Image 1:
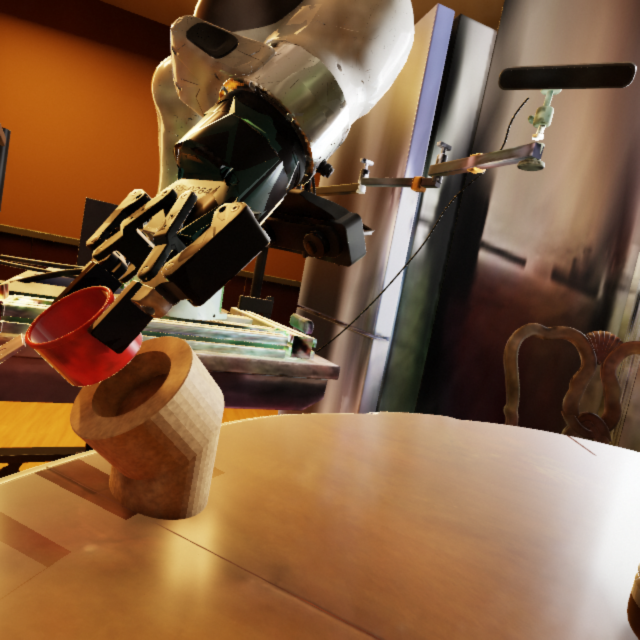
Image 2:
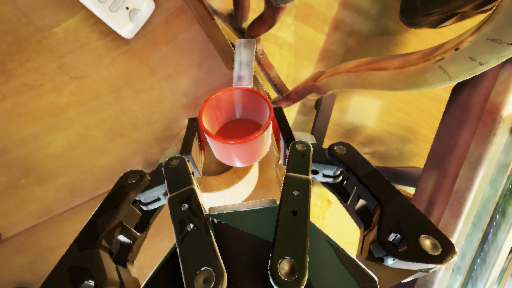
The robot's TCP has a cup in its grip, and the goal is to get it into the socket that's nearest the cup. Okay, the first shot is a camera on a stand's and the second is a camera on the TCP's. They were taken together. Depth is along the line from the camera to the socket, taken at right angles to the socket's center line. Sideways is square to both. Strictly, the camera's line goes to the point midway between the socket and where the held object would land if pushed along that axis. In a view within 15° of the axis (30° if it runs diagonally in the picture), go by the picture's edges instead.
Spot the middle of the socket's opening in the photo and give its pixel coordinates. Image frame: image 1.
(131, 381)
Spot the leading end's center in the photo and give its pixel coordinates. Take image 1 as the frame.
(105, 355)
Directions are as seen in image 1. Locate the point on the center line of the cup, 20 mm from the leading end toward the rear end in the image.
(85, 332)
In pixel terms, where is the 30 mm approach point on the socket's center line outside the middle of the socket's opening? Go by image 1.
(100, 347)
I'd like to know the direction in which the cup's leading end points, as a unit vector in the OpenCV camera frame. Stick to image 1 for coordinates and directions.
[0.29, 0.73, 0.62]
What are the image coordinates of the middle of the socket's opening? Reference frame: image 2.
(213, 150)
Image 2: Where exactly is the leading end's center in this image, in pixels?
(241, 140)
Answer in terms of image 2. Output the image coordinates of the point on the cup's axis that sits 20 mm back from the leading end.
(238, 125)
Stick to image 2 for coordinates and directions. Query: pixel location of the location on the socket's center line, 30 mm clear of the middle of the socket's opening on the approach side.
(205, 128)
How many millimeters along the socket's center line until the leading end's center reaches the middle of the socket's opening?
10.7 mm
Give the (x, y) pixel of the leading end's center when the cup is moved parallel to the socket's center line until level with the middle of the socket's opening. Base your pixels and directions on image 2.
(242, 147)
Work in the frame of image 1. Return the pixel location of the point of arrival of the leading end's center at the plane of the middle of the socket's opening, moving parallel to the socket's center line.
(116, 367)
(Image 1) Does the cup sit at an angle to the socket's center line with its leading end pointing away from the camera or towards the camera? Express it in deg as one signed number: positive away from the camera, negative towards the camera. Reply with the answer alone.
1
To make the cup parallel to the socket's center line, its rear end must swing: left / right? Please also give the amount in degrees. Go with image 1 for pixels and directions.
Left, 1 deg
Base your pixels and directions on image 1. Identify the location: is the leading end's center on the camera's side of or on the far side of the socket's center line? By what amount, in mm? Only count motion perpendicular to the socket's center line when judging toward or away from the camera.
Far side, 25.3 mm
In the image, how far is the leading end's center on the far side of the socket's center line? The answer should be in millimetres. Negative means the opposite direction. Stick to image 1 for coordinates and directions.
25.3
